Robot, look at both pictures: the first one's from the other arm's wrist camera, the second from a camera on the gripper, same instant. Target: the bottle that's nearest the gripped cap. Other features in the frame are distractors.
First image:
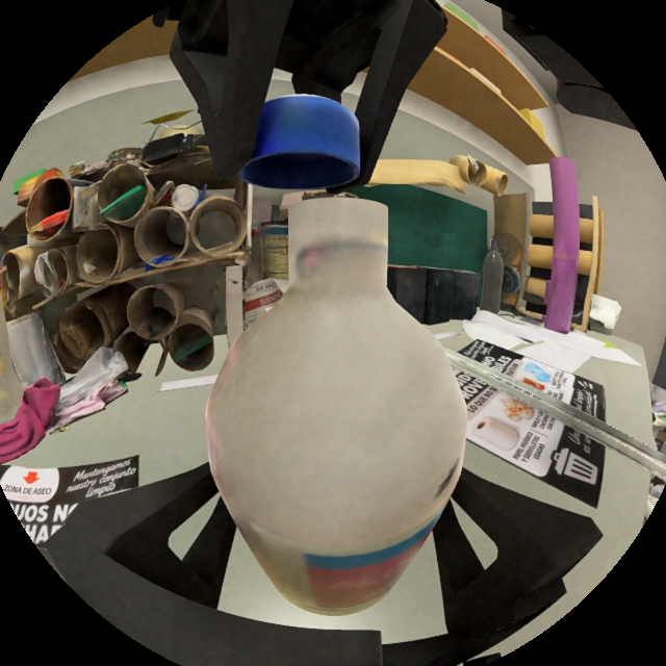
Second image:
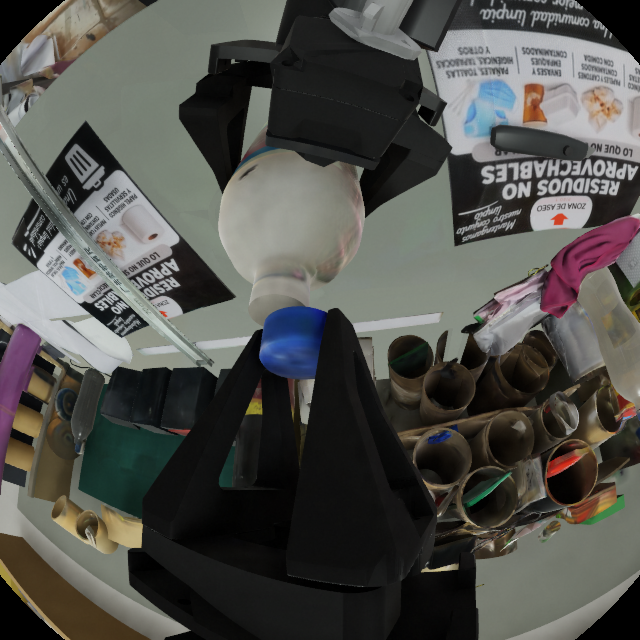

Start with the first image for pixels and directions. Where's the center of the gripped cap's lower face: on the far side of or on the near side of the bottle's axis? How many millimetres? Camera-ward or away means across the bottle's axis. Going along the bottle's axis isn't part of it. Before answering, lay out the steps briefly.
The first image: leading end at [298, 174], bottle at [338, 208]
The second image: leading end at [301, 328], bottle at [278, 313]
Let g be the gap along the axis, d the offset away from the first image's camera, and s the offset to the right in the first image
s ≈ -9.5 mm
In the first image it looks 8.5 mm out along the axis: 0.98 g - 0.19 d - 0.01 s = 8.5
In the second image it looks 4.5 mm out along the axis: 0.82 g + 0.58 d + 0.02 s = 4.5
Solving: g = 8.0 mm, d = -3.2 mm
=> 3.2 mm to the near side
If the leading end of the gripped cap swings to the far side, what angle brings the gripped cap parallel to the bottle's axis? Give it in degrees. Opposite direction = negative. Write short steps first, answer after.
Leading end at [298, 174]
10 mm back along its center line: [299, 138]
If it were straight, that would be at [299, 138]
The difference has a component of 0.3 px to the far side
At about 1.72 px/mm, that's 0.3 / 1.72 = 0.2 mm
Its rear end leans asin(0.2 / 10) = 1° that way, so its leading end points to the near side
=> +1
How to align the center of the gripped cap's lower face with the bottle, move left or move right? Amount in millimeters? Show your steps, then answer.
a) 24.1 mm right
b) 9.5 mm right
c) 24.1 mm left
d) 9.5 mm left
Leading end at [298, 174], bottle at [338, 208]
Gap along the axis ≈ 8.0 mm
Pushed straight on, it lands at [298, 205]
Its miss has a component of 40.0 px left
Scale that way ≈ 4.23 px/mm
Offset = 40.0 / 4.23 = 9.5 mm
=> b
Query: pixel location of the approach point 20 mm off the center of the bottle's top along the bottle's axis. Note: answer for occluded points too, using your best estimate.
[338, 136]
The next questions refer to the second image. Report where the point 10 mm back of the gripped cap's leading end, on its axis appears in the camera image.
[300, 352]
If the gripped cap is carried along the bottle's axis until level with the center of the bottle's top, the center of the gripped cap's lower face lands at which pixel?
[302, 311]
